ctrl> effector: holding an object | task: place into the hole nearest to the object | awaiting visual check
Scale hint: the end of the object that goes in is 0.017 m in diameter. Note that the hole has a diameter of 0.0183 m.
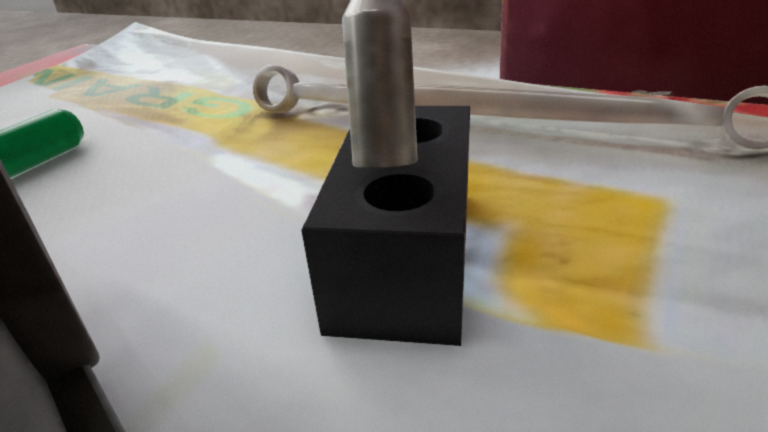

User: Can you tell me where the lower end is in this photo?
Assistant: (385, 164)
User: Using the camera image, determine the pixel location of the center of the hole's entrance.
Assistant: (399, 191)
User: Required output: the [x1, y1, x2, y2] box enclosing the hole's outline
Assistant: [363, 174, 435, 211]
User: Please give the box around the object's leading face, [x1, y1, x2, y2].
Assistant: [352, 160, 417, 168]
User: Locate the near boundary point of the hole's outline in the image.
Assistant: (400, 211)
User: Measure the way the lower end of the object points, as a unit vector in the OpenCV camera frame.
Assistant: [0.05, 0.98, 0.21]
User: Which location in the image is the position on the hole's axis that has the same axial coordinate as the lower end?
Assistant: (398, 172)
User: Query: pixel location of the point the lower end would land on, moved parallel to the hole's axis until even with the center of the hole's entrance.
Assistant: (386, 183)
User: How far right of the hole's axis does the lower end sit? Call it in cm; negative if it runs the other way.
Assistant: -0.32
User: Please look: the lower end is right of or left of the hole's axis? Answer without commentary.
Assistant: left
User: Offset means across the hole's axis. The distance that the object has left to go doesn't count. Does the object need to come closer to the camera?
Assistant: Yes.
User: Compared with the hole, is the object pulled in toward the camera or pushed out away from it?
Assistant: Pushed out
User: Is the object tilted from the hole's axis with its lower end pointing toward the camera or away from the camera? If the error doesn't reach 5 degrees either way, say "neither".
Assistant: toward
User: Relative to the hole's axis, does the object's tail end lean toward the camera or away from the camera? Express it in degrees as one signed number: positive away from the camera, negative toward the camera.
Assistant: 22
